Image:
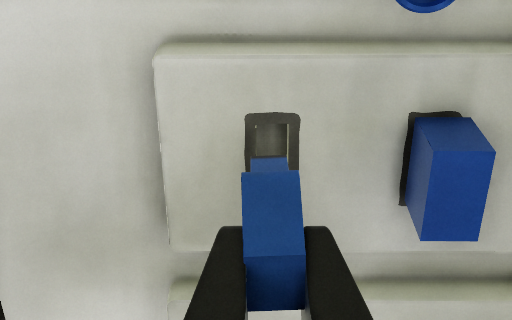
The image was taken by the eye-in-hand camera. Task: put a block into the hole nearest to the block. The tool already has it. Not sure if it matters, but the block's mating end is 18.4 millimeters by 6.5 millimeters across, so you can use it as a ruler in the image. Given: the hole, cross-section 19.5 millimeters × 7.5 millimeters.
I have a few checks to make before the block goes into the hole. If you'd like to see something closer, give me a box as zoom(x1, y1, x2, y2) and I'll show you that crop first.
zoom(110, 10, 420, 320)
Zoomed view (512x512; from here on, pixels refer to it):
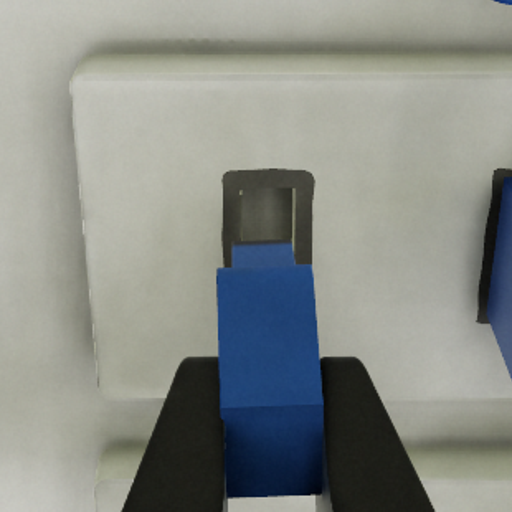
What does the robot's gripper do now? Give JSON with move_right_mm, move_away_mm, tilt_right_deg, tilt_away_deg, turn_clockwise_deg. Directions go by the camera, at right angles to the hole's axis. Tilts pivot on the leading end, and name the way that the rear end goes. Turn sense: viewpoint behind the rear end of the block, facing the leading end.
{"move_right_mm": 0.5, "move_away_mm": 4.8, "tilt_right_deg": -1, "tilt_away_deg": 4, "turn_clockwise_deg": 2}
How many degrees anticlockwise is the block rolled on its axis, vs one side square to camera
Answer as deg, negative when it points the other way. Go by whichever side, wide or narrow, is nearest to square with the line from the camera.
-1.4
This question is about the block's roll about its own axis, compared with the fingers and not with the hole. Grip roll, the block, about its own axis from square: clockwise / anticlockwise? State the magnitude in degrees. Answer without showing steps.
1.5 degrees anticlockwise
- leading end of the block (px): [264, 315]
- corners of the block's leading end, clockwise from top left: [232, 241], [291, 239], [295, 383], [239, 386]
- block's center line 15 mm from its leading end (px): [269, 385]
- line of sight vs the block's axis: 27.8 degrees
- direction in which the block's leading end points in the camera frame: [-0.01, -0.40, 0.91]
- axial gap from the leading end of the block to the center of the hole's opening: 24.0 mm
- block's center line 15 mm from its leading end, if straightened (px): [265, 395]
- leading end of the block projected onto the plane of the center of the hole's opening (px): [263, 220]
